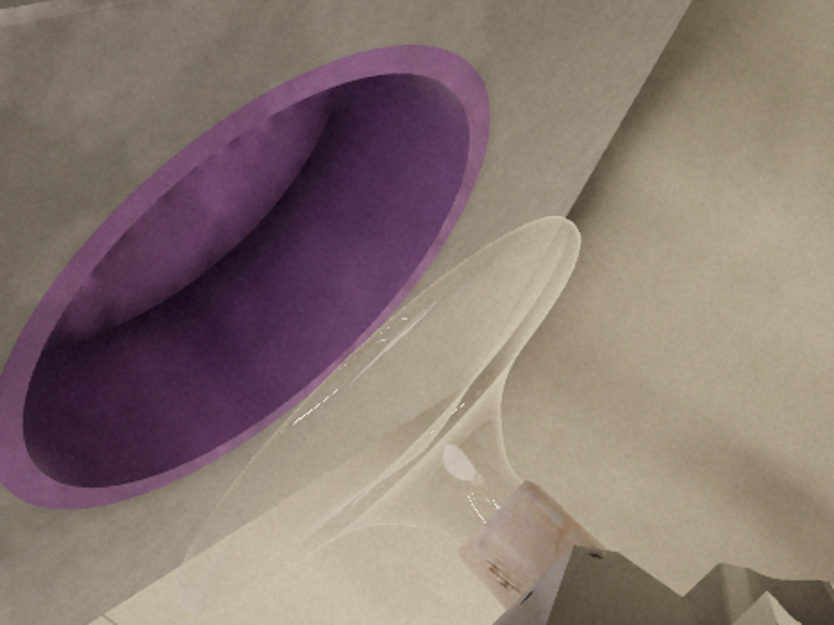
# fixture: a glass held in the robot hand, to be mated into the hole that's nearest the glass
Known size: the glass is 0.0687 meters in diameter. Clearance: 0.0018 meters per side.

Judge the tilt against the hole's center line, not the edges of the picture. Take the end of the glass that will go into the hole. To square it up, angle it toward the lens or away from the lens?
Away from the lens
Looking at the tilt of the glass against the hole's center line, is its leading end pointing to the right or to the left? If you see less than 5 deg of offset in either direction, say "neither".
neither
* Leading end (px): [387, 411]
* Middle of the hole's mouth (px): [273, 293]
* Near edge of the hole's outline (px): [170, 188]
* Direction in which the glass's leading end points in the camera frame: [-0.72, -0.69, 0.11]
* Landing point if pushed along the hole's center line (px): [273, 294]
